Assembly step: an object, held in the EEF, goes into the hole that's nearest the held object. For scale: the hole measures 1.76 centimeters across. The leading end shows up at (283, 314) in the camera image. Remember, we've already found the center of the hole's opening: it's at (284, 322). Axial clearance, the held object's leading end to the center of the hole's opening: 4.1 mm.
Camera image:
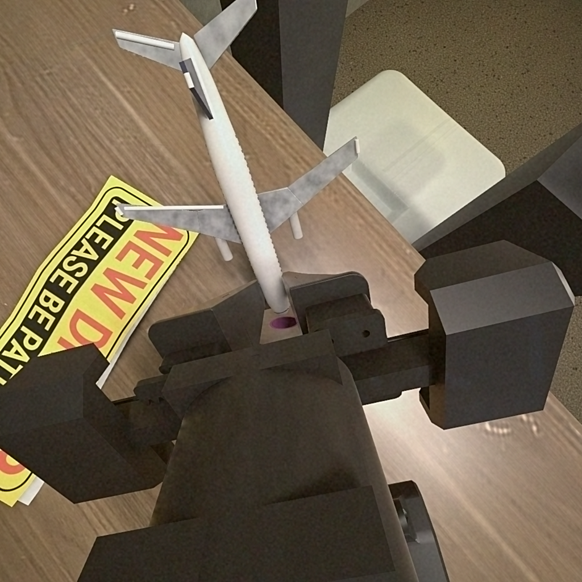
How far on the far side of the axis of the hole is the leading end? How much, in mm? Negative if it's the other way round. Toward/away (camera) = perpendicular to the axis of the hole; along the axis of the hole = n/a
4.5
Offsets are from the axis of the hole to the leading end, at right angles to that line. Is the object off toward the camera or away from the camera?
away from the camera
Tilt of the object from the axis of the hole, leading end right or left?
Right
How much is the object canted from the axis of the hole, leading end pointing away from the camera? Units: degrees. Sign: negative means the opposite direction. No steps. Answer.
18
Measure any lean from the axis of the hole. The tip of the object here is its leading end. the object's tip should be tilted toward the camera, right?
yes
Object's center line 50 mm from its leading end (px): (259, 250)
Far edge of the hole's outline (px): (284, 317)
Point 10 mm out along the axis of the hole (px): (283, 308)
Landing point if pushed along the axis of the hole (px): (284, 319)
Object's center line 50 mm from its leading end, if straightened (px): (274, 239)
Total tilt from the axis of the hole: 20°
